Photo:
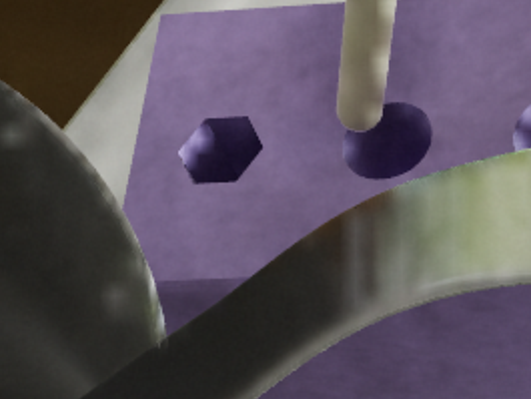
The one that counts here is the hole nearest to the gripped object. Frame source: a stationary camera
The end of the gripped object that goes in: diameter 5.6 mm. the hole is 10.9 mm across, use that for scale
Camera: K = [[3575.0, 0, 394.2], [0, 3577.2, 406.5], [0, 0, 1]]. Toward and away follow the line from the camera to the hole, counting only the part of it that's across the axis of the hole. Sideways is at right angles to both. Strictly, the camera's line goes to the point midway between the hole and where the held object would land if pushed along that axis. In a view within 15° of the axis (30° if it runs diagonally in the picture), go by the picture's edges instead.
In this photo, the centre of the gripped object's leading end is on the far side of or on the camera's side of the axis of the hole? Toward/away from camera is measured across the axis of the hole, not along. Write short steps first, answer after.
Leading end at (358, 116), hole at (387, 140)
Gap along the axis ≈ 5.2 mm
Pushed straight in, it lands at (371, 141)
Its miss has a component of 6.6 px away from the camera
Scale that way ≈ 6.62 px/mm
Offset = 6.6 / 6.62 = 1.0 mm
Final answer: far side
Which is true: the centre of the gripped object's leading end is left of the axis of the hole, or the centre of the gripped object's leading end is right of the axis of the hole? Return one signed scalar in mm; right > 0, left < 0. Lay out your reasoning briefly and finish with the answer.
Leading end at (358, 116), hole at (387, 140)
Gap along the axis ≈ 5.2 mm
Pushed straight in, it lands at (371, 141)
Its miss has a component of 14.6 px left
Scale that way ≈ 8.49 px/mm
Offset = 14.6 / 8.49 = 1.7 mm
Final answer: -1.7
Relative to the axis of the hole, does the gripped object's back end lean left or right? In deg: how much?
16° right
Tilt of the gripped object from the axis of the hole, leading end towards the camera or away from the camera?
away
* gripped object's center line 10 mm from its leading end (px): (363, 70)
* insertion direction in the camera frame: [0.28, 0.50, 0.82]
